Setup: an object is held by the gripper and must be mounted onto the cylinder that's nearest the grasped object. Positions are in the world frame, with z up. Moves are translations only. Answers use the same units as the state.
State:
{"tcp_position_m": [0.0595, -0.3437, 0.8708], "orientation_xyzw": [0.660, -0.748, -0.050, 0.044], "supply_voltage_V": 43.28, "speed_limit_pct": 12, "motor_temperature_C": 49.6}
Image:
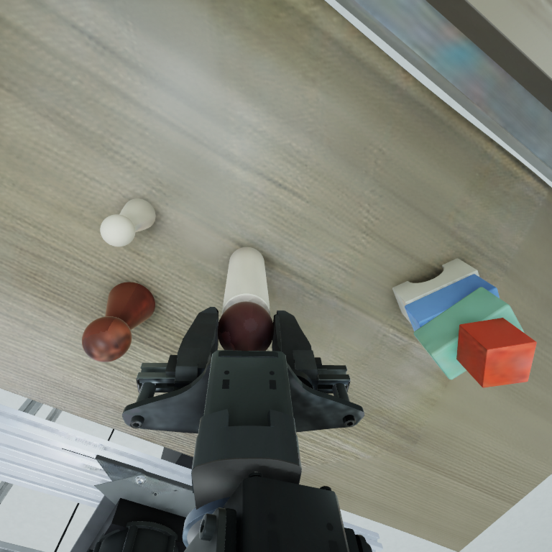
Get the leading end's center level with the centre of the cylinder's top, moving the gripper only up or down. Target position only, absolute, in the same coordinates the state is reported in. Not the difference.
[0.0595, -0.3437, 0.8700]
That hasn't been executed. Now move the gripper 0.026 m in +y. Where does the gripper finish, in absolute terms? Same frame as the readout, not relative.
[0.0595, -0.3177, 0.8708]
